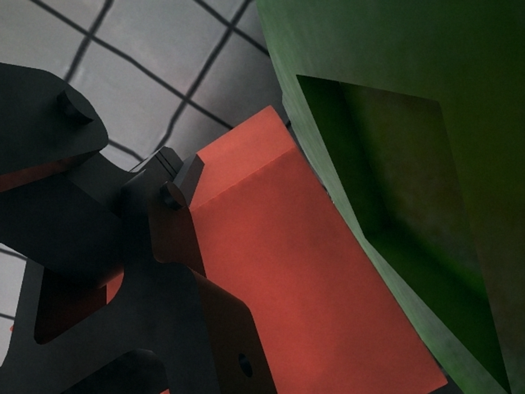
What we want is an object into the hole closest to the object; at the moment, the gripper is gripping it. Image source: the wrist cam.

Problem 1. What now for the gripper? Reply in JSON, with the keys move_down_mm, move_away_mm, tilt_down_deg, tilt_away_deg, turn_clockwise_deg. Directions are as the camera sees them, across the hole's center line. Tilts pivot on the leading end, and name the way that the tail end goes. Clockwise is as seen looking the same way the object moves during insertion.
{"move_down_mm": 3.4, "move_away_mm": -6.3, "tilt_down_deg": -3, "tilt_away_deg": -9, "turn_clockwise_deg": 5}

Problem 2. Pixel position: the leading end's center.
[341, 212]

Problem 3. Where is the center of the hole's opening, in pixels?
[382, 204]

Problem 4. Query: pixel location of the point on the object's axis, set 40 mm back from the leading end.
[231, 279]

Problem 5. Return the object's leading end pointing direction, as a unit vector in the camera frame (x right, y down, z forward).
[0.83, -0.53, -0.17]

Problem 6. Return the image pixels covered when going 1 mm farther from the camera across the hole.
1.0

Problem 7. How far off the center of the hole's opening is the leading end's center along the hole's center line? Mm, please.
10.0 mm

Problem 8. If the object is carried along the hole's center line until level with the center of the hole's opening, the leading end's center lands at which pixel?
[371, 196]
